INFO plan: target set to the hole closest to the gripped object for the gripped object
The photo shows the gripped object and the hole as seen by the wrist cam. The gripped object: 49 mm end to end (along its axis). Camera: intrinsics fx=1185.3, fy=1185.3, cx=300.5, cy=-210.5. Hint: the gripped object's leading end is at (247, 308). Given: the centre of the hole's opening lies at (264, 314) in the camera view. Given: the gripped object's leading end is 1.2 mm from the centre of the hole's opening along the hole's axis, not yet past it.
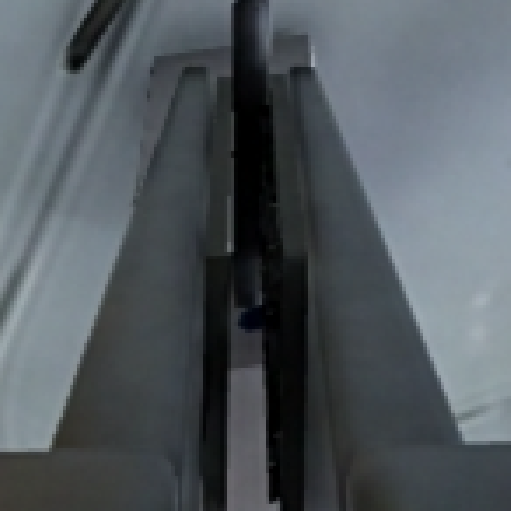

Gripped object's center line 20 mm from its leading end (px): (248, 188)
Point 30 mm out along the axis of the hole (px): (228, 112)
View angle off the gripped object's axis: 42.9 degrees
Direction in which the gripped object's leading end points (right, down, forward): [-0.03, 0.92, 0.40]
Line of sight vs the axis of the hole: 50.7 degrees
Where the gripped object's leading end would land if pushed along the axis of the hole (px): (248, 316)
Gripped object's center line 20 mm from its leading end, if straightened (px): (222, 176)

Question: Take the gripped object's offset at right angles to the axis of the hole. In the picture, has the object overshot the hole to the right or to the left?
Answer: It has overshot to the left.

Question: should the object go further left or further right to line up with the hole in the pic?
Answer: further right

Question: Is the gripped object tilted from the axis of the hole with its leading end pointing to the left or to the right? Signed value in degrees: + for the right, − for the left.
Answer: -8.3

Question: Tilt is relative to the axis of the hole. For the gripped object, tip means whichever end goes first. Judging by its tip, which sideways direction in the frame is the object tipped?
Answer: Left

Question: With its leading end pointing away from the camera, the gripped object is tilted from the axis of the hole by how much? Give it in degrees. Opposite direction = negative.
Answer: 8.9
